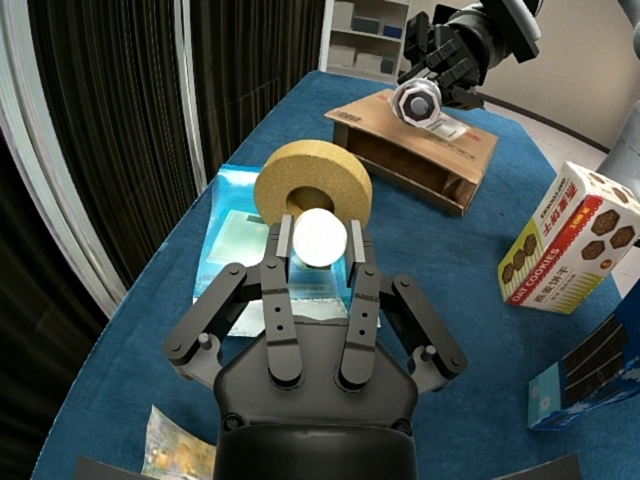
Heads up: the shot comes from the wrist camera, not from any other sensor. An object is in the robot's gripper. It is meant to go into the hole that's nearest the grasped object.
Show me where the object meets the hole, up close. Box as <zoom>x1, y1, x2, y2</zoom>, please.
<zoom>250, 150, 380, 280</zoom>
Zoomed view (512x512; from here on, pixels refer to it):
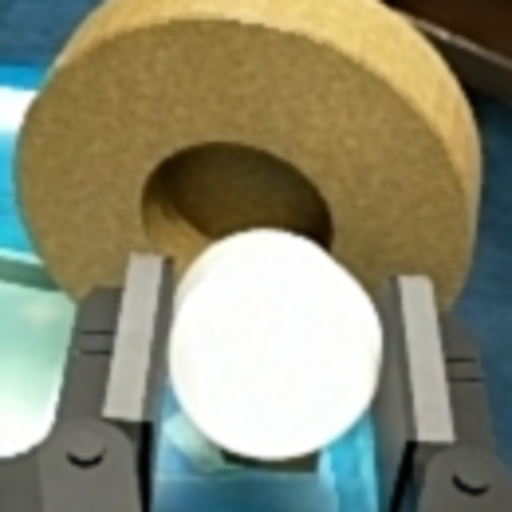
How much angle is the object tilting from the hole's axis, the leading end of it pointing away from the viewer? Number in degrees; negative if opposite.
31
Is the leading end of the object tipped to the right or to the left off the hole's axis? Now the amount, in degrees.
9 deg left
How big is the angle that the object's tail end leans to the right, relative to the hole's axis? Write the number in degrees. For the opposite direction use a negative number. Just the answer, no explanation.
9
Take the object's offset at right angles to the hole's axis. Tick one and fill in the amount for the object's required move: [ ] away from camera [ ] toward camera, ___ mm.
Away from camera, 8.2 mm
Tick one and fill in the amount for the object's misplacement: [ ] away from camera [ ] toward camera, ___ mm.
Toward camera, 8.2 mm
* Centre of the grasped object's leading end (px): x=262, y=318
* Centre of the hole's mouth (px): x=235, y=223
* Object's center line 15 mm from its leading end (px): x=271, y=343
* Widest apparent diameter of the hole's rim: 197 px
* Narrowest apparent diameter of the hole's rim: 149 px
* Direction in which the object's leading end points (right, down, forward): [-0.10, -0.30, 0.95]
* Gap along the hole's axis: 30.8 mm
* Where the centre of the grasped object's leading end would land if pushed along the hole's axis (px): x=295, y=208
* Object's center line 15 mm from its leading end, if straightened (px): x=243, y=380
